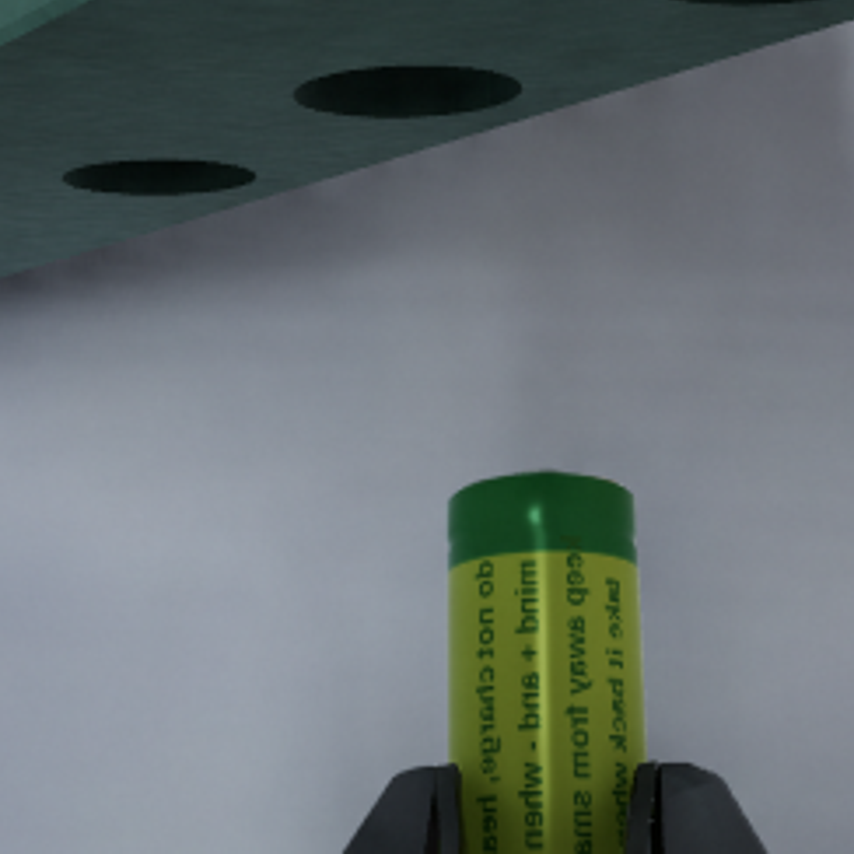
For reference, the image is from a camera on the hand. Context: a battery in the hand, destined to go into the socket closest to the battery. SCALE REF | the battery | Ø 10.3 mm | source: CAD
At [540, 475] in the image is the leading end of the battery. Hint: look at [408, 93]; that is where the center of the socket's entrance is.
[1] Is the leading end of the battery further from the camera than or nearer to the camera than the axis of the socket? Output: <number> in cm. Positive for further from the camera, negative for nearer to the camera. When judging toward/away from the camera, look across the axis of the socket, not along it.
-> -0.04
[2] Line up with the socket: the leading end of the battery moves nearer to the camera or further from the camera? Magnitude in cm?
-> Further, 0.04 cm
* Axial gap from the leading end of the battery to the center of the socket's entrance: 2.18 cm
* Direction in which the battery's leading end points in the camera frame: [-0.03, -0.91, 0.42]
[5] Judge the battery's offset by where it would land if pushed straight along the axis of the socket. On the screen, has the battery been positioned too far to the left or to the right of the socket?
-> It has been positioned too far to the right.
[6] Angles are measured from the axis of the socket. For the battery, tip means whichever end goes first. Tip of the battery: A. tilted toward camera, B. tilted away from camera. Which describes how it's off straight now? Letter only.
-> B
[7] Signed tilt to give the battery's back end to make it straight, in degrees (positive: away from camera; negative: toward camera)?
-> +14°
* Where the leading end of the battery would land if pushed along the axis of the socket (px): [522, 87]
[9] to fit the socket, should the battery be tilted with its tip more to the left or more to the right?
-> left
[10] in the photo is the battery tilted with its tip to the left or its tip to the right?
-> right
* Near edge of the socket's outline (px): [403, 65]
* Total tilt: 14 degrees
